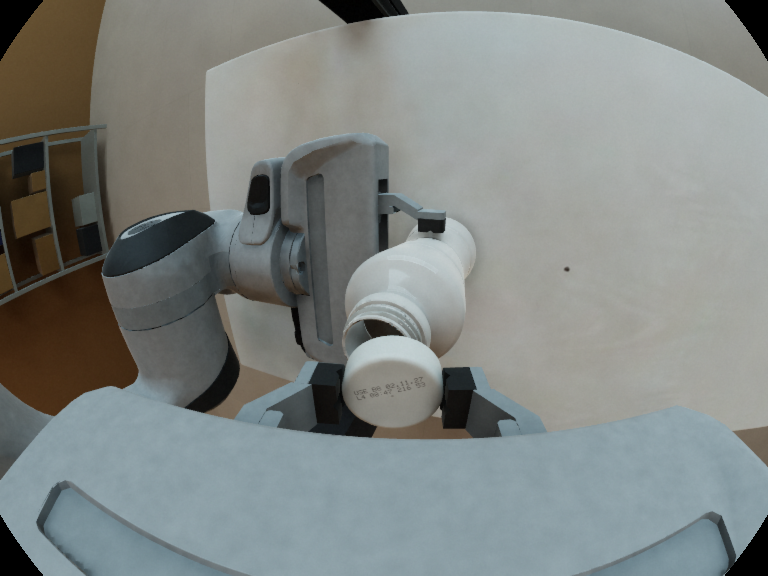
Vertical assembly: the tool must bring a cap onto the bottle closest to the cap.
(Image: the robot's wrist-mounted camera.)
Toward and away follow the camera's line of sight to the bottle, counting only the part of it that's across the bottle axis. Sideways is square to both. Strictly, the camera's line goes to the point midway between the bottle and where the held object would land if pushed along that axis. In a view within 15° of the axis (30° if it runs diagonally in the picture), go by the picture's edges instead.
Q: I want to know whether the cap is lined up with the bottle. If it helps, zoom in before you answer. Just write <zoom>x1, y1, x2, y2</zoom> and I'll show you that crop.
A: <zoom>290, 270, 500, 480</zoom>
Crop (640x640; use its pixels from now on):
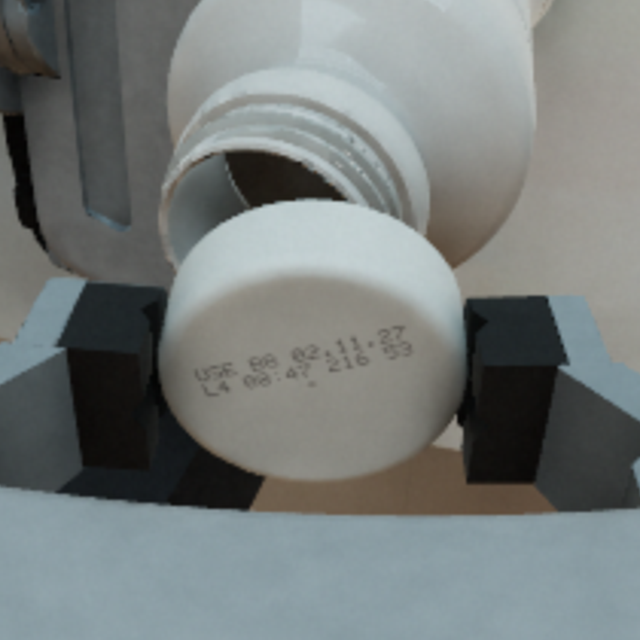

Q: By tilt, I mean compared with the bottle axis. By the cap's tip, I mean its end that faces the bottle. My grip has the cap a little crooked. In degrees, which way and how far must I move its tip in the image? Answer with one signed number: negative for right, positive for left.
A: -14.3°

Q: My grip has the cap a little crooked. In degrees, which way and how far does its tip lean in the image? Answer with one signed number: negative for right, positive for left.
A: 14.3°

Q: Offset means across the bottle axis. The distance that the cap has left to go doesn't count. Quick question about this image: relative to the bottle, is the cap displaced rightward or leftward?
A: It's displaced rightward.

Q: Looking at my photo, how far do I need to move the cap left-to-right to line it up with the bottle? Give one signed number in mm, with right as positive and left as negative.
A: -11.1 mm

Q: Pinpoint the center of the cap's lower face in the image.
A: [315, 321]

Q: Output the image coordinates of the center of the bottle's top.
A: [263, 247]

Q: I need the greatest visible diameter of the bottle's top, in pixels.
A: 237 px

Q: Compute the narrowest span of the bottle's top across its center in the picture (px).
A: 184 px

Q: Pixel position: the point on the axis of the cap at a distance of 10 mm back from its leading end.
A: [312, 371]

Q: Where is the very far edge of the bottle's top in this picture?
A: [222, 323]

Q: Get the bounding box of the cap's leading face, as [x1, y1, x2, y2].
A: [170, 198, 461, 422]

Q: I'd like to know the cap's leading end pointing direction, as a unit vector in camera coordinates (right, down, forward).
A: [0.06, -0.39, 0.92]

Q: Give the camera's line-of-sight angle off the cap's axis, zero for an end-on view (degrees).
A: 39.2°

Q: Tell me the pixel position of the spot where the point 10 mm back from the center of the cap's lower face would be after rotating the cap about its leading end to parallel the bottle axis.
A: [291, 368]

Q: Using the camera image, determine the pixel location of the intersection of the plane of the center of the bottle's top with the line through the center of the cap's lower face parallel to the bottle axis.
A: [333, 286]
